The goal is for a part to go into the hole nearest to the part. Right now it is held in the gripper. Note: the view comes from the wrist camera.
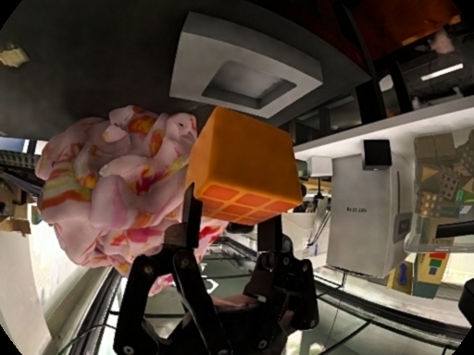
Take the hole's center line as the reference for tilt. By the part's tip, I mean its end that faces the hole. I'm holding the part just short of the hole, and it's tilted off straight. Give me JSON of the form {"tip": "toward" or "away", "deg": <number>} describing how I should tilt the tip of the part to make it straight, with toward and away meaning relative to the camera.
{"tip": "toward", "deg": 23.3}
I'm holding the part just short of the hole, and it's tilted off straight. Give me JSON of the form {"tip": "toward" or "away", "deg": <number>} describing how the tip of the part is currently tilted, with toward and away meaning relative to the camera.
{"tip": "away", "deg": 23.3}
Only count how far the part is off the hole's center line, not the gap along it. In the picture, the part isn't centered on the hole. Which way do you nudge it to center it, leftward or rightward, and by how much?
Rightward, 3.8 mm
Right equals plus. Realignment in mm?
3.8 mm
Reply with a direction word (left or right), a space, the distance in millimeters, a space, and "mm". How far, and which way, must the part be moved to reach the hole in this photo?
right 3.8 mm
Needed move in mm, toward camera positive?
5.5 mm
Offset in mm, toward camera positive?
-5.5 mm
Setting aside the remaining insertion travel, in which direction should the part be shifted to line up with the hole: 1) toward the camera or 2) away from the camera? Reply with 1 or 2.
1
